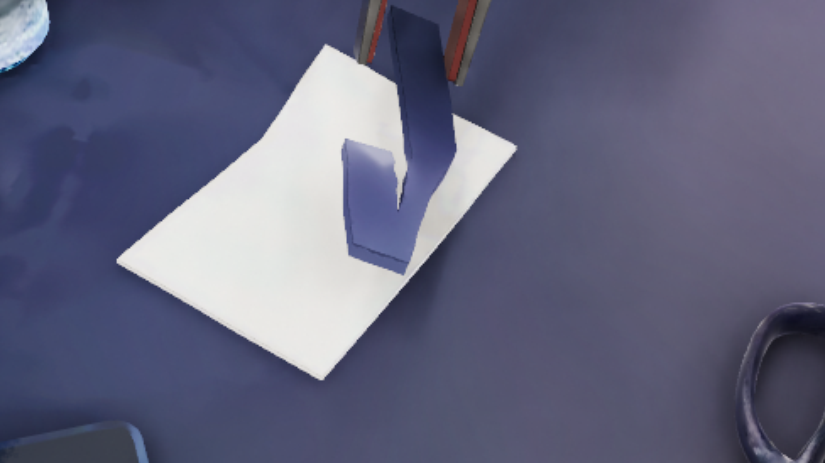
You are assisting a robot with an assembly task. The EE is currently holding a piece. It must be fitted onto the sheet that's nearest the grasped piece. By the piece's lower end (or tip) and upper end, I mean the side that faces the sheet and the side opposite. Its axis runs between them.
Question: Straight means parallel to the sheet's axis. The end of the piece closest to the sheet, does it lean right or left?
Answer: It leans left.
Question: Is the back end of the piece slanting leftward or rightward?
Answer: It slants rightward.
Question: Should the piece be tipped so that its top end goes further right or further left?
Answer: left
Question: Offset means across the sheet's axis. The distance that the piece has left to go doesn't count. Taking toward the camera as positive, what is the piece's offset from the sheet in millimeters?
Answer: 6.0 mm
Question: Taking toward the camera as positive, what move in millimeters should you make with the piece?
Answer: -6.0 mm
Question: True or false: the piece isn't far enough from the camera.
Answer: True
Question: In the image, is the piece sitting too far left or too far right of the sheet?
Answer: Right
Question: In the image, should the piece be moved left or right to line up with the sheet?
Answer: Left
